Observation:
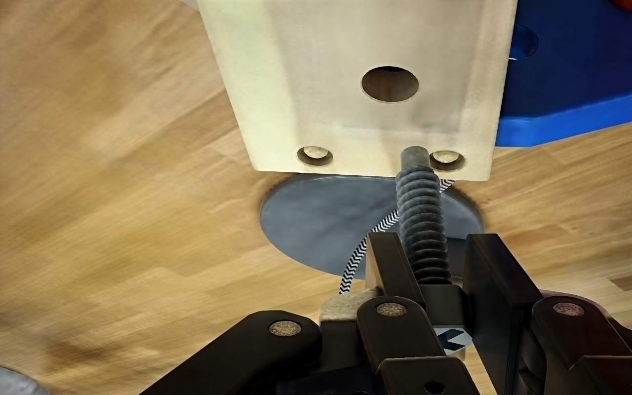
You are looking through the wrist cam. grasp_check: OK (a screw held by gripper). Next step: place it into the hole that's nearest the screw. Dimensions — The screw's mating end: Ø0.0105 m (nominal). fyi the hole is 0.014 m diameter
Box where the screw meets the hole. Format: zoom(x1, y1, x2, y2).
zoom(260, 0, 600, 340)
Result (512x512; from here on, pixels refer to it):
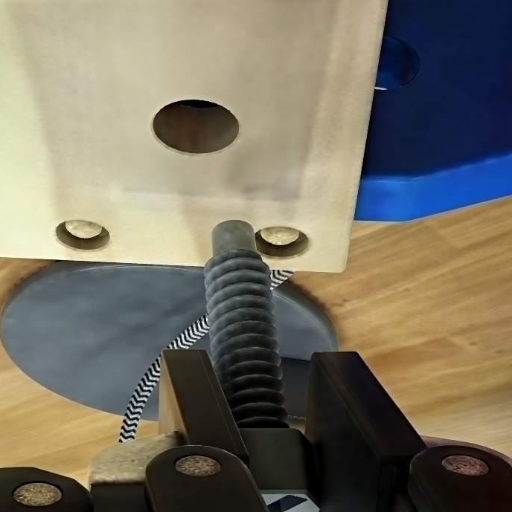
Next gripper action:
Tilt the screw's rear end 8° to the left, pivoting on its leading end. Move the screw 7 mm to the left and 17 mm nearer to the camera. Then push it straight in.
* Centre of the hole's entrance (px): (195, 128)
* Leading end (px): (232, 230)
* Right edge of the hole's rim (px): (239, 131)
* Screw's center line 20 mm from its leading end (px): (242, 331)
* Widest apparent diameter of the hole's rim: 86 px
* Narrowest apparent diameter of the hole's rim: 54 px
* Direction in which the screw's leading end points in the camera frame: [-0.02, -0.85, 0.53]
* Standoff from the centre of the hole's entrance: 8 mm
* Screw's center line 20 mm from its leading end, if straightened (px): (224, 332)
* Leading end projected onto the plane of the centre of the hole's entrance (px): (234, 192)
